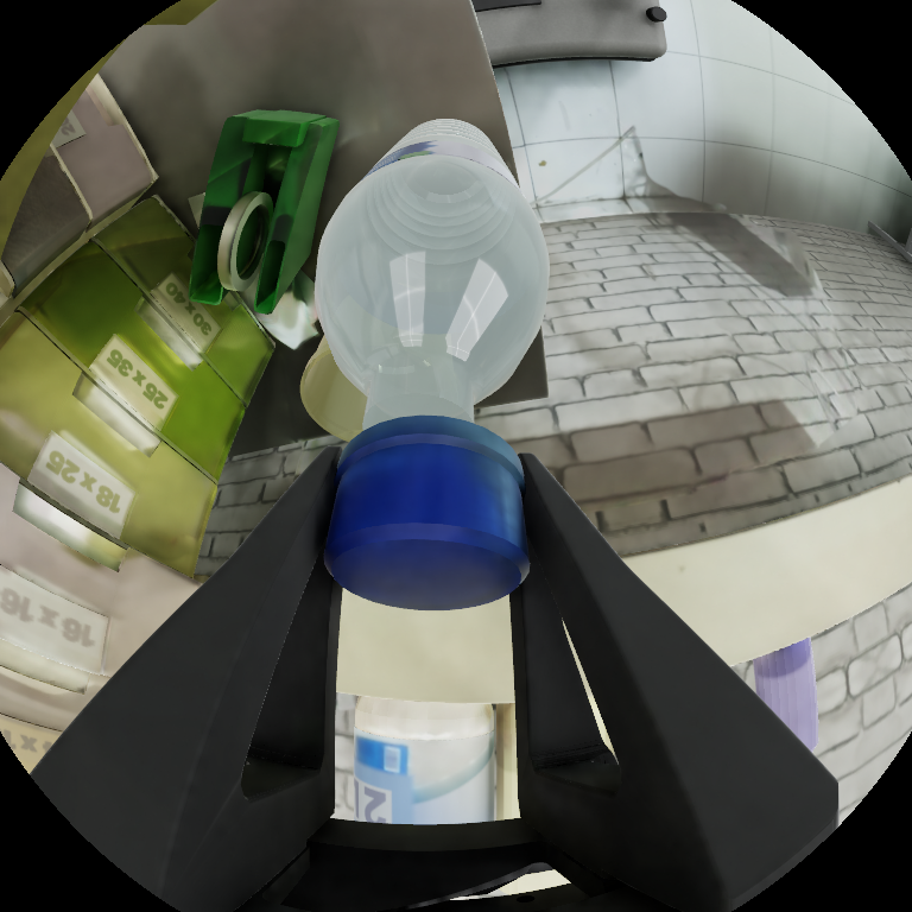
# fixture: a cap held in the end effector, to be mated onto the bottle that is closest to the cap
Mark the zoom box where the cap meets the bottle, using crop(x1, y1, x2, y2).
crop(230, 180, 670, 620)
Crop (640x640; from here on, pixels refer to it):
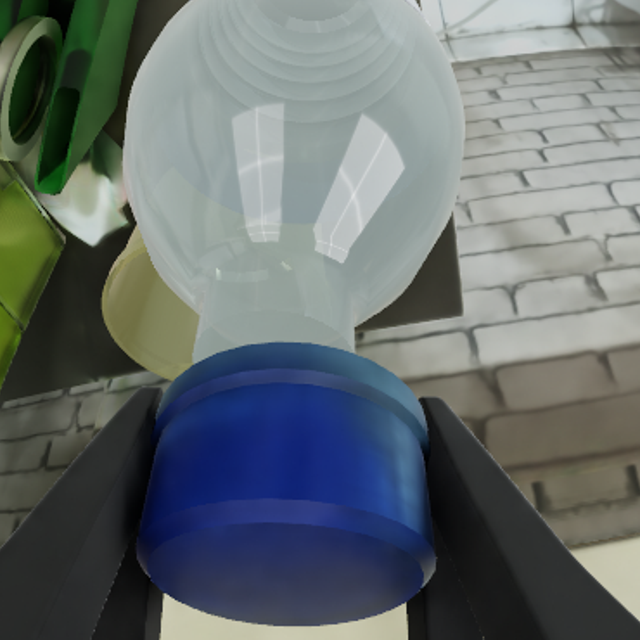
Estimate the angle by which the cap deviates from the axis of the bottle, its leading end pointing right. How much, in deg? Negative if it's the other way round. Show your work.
Leading end at (290, 442)
20 mm back along its center line: (284, 586)
If it were straight, that would be at (285, 593)
The difference has a component of 1.5 px left
At about 8.9 px/mm, that's 1.5 / 8.9 = 0.2 mm
Its rear end leans asin(0.2 / 20) = 1° that way, so its leading end points right
Answer: 1
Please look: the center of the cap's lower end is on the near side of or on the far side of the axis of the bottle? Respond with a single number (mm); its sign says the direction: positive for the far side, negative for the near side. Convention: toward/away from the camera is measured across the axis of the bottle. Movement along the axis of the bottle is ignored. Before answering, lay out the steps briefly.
Leading end at (290, 442), bottle at (273, 366)
Gap along the axis ≈ 17.4 mm
Pushed straight on, it lands at (295, 339)
Its miss has a component of 27.7 px to the near side
Scale that way ≈ 4.03 px/mm
Offset = 27.7 / 4.03 = 6.9 mm
Answer: -6.9
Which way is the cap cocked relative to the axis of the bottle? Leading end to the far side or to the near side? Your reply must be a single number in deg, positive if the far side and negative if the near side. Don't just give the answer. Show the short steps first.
If it were straight, the cap would be seen about 61° from end-on
It's seen about 53° from end-on
Its rear end leans 61 - 53 = 8° to the near side, so its leading end points to the far side
Answer: 8
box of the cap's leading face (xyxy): [156, 342, 426, 509]
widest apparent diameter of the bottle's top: 164 px
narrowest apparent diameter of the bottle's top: 99 px
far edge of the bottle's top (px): (272, 410)
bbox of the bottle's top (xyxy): [191, 310, 355, 409]
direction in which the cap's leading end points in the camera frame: [-0.01, -0.75, 0.66]
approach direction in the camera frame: [0.00, -0.84, 0.55]
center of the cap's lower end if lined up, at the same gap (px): (267, 464)
